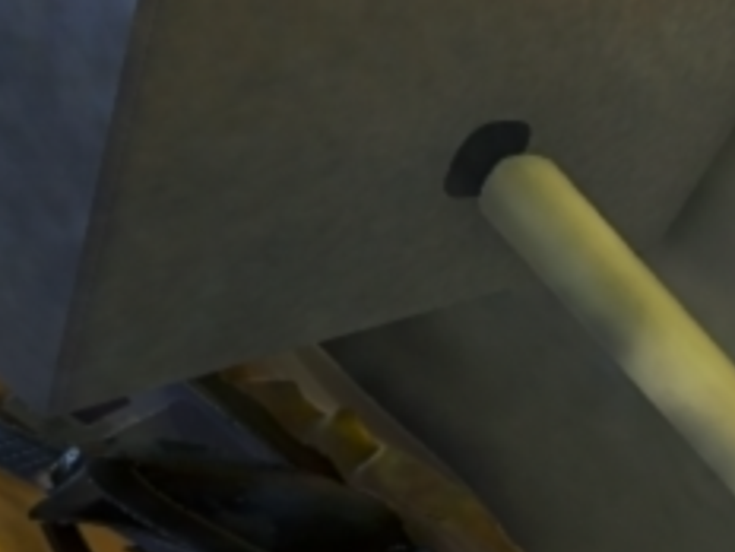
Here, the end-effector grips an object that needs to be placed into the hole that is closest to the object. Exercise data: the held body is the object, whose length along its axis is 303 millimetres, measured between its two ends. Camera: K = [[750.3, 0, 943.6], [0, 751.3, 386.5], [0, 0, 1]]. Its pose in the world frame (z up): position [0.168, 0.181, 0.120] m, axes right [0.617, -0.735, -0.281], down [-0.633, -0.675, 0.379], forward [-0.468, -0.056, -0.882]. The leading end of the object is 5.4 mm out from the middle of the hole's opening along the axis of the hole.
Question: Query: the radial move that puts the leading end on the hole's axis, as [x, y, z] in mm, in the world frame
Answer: [-1.4, 0.0, -1.9]
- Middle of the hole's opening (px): [488, 159]
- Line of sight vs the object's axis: 57 degrees
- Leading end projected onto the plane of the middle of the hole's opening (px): [481, 153]

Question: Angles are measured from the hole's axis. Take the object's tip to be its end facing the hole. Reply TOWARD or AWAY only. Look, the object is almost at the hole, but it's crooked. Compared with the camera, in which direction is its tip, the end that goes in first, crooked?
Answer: AWAY

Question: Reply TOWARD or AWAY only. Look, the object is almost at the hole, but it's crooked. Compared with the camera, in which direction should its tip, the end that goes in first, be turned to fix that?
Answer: TOWARD

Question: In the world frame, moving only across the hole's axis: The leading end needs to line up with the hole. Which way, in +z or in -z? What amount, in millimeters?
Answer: 1.9 mm -z

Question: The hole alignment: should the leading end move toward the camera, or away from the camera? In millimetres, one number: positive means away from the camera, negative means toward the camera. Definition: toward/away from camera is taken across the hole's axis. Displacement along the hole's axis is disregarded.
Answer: 2.4

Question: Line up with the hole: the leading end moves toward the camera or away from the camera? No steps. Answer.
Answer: Away

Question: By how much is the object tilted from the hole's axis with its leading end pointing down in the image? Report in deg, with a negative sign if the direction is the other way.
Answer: -5
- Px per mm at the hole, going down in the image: 7.4
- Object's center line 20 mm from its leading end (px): [608, 286]
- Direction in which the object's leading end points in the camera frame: [-0.68, -0.73, 0.06]

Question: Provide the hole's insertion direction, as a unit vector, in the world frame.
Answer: [0.00, 1.00, 0.00]
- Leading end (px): [511, 180]
